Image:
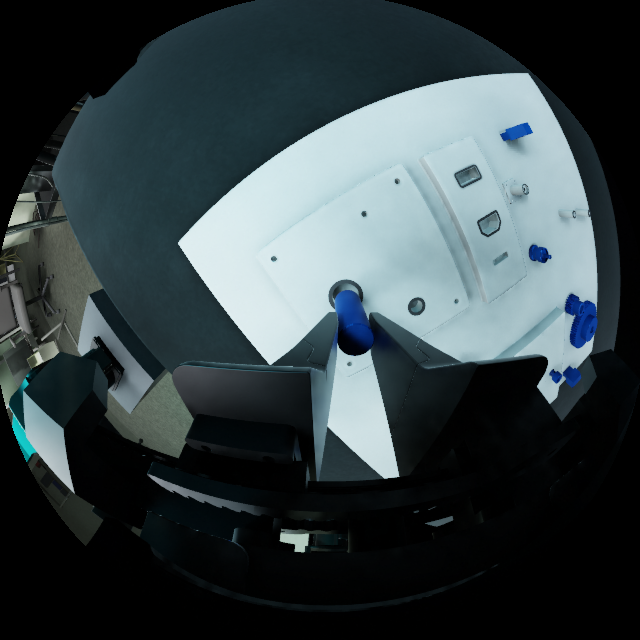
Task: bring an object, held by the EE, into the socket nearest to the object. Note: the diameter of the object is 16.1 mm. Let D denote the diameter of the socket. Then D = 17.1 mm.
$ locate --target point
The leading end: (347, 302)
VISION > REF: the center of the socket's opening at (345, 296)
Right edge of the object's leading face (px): (359, 299)
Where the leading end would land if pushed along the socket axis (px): (347, 300)
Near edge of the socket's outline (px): (342, 283)

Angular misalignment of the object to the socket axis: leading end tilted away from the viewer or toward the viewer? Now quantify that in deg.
2° toward

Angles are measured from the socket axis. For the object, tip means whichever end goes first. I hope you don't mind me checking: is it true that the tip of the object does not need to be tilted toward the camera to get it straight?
Yes

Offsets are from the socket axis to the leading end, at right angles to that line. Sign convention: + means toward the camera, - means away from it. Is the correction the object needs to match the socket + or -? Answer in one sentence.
The correction is +.

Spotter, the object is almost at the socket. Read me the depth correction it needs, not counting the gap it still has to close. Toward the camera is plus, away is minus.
+2.7 mm
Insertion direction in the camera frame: [0.05, -0.38, 0.92]
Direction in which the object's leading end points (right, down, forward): [0.04, -0.41, 0.91]
